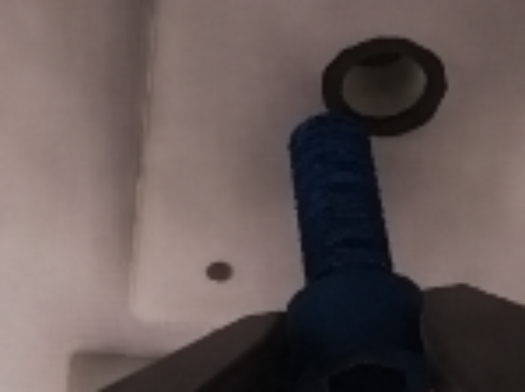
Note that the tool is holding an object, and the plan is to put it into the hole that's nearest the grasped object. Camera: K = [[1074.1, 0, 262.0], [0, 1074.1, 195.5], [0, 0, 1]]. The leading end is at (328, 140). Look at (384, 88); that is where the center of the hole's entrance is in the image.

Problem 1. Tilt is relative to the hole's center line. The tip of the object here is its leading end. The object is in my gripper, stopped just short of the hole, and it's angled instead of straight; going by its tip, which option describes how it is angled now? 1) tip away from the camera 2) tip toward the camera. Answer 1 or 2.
2
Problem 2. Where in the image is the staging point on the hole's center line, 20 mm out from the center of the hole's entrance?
(407, 221)
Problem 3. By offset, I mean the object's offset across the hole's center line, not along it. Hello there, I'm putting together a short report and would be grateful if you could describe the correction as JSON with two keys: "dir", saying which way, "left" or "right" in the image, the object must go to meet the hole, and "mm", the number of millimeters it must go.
{"dir": "right", "mm": 6.3}
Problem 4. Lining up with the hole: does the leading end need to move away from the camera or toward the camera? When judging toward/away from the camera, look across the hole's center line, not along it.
Toward
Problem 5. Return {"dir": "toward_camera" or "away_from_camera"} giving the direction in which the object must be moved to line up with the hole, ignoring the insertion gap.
{"dir": "toward_camera"}
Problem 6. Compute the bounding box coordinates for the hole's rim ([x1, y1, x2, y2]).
[341, 52, 427, 122]
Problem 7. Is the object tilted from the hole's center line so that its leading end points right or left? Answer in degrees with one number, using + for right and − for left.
-2
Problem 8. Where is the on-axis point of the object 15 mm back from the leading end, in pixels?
(347, 261)
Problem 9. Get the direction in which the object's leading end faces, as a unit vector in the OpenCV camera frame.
[-0.08, -0.79, 0.61]
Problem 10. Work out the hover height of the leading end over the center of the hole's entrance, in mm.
4.3
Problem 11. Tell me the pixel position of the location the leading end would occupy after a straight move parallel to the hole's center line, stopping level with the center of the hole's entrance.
(325, 114)
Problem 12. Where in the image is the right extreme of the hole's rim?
(427, 82)
